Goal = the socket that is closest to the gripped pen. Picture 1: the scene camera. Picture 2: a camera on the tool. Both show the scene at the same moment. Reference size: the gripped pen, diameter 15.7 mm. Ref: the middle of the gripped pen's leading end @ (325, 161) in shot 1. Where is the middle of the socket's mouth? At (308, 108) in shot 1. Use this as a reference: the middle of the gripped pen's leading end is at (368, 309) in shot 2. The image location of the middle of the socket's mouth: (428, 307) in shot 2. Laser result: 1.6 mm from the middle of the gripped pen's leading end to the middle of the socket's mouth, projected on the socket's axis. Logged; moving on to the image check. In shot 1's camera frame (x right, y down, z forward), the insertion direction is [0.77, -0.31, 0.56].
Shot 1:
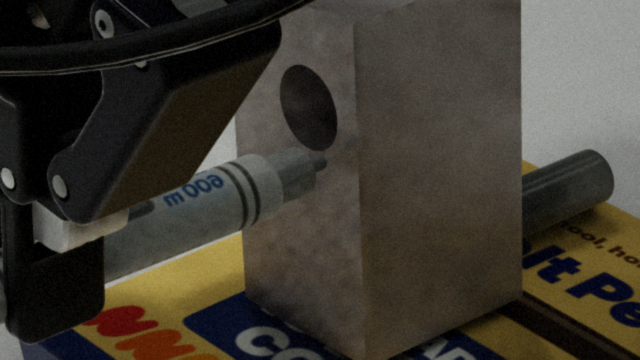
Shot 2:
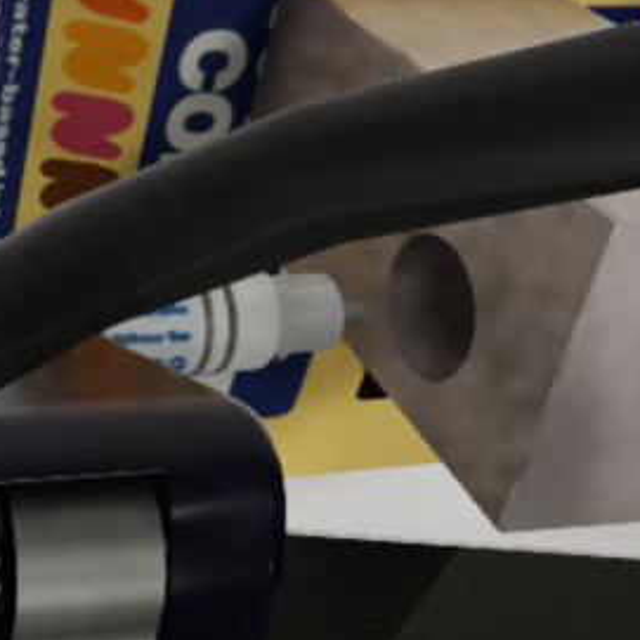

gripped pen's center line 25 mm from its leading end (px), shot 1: (242, 192)
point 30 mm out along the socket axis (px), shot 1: (207, 146)
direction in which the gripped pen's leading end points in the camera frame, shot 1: [0.76, -0.29, 0.58]
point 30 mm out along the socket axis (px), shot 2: (240, 311)
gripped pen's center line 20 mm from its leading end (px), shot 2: (251, 315)
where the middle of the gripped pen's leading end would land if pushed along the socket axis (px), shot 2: (378, 309)
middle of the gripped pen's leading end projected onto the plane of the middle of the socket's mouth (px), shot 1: (330, 158)

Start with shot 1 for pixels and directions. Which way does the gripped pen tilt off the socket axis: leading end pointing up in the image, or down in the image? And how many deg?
0°

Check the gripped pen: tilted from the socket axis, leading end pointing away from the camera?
yes

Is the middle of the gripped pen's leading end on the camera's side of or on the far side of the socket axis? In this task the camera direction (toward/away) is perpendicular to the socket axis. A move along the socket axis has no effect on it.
camera's side

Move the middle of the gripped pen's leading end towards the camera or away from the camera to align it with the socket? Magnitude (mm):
1.1 mm away

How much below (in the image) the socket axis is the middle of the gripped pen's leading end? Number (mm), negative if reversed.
13.0
